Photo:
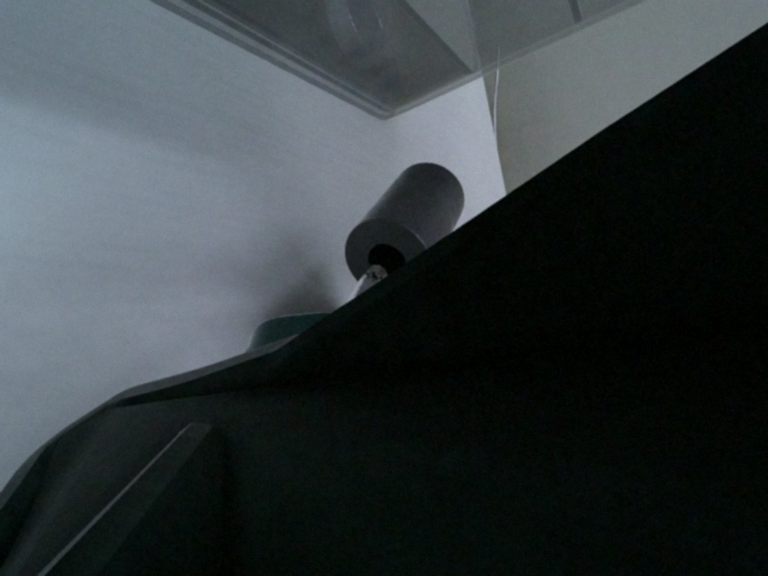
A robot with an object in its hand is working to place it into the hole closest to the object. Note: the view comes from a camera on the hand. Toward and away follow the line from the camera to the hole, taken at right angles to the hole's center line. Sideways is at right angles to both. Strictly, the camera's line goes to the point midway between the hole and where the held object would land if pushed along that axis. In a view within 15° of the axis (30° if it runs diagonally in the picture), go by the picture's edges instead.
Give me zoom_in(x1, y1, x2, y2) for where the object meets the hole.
zoom_in(340, 220, 440, 320)
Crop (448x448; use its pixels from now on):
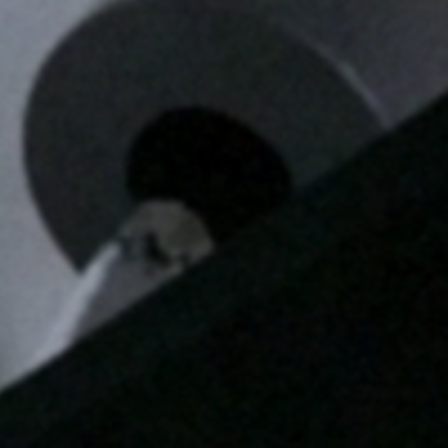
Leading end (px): [178, 218]
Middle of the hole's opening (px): [208, 187]
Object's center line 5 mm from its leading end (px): [156, 260]
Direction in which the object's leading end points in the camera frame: [0.24, -0.50, 0.83]
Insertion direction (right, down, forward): [0.34, -0.55, 0.76]
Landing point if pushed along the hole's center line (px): [203, 181]
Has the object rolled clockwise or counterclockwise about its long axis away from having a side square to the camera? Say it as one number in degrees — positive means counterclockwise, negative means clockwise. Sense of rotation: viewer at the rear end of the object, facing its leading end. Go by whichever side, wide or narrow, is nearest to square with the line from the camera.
-4
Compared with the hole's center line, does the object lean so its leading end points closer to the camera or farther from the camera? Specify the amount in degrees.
7 degrees farther
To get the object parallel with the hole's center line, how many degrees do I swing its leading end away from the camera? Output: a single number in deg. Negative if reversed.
-7
